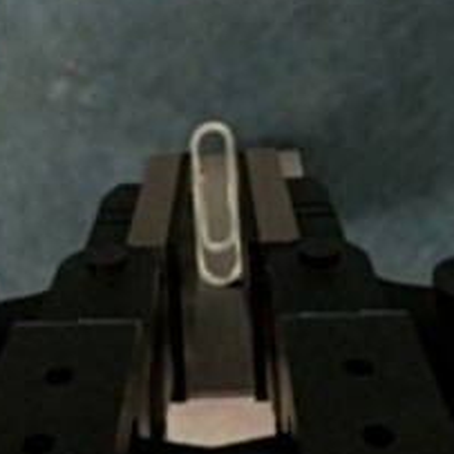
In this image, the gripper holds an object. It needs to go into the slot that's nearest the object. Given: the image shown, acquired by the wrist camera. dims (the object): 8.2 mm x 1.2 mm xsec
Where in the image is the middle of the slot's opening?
(257, 282)

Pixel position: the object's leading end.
(221, 283)

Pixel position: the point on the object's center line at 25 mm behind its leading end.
(214, 143)

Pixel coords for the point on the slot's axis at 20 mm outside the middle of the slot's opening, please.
(249, 169)

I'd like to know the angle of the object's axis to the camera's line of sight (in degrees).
61°

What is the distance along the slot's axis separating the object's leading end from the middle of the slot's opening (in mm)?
1 mm

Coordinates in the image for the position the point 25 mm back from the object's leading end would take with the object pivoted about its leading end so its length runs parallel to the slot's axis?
(210, 139)

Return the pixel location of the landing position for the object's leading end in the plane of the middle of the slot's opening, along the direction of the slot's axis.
(222, 291)

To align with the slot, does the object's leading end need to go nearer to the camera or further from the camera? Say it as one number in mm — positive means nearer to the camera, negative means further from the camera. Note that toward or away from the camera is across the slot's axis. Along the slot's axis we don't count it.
-2

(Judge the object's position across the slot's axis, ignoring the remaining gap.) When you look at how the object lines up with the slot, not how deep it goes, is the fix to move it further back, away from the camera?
Yes

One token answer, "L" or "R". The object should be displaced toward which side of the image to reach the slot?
R

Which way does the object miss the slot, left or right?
left

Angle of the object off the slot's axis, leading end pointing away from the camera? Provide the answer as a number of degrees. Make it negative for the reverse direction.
+5

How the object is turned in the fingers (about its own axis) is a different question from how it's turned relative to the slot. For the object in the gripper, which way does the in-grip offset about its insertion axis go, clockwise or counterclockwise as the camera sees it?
counterclockwise

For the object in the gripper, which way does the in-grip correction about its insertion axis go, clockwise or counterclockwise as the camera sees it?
clockwise

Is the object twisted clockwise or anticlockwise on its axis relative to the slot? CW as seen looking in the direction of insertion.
anticlockwise
